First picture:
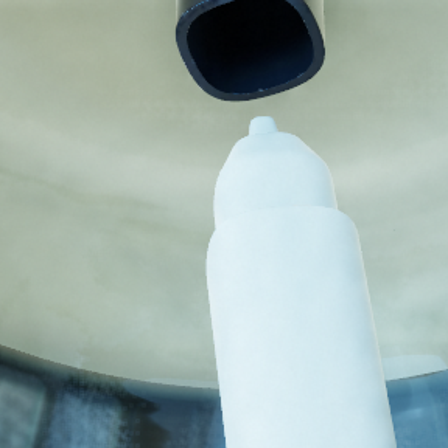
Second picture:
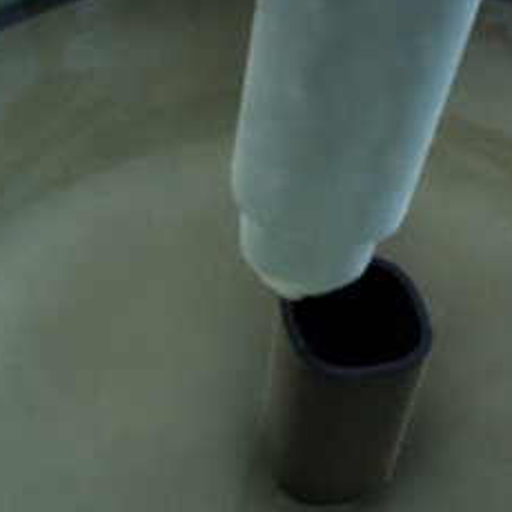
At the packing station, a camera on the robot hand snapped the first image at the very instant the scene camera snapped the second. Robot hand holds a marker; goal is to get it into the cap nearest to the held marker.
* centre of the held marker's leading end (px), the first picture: (261, 122)
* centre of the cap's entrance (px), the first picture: (250, 45)
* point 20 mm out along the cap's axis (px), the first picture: (252, 157)
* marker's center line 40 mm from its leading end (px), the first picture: (295, 353)
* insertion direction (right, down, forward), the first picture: [0.05, -0.81, 0.59]
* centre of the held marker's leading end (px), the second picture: (291, 291)
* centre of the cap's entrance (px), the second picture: (355, 314)
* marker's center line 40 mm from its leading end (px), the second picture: (343, 76)
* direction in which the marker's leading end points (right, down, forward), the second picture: [0.00, 0.59, 0.80]
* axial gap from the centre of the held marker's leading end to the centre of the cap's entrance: 5.3 mm
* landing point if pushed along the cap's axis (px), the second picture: (287, 315)
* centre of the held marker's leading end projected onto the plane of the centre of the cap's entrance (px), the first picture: (261, 94)
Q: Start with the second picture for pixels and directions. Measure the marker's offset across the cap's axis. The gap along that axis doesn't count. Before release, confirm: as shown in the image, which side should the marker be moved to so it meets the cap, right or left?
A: Right
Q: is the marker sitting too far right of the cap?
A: no
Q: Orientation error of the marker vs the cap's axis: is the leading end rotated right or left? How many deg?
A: left, 3°
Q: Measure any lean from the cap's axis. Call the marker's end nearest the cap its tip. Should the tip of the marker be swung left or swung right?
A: It should be swung right.
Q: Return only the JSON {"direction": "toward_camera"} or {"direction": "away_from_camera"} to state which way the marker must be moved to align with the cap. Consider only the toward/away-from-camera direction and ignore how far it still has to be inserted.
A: {"direction": "away_from_camera"}
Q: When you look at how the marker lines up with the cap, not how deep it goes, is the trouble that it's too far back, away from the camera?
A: No
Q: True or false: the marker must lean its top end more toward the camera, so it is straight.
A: False
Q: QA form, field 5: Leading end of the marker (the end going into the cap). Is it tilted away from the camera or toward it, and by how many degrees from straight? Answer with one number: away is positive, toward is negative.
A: 4°
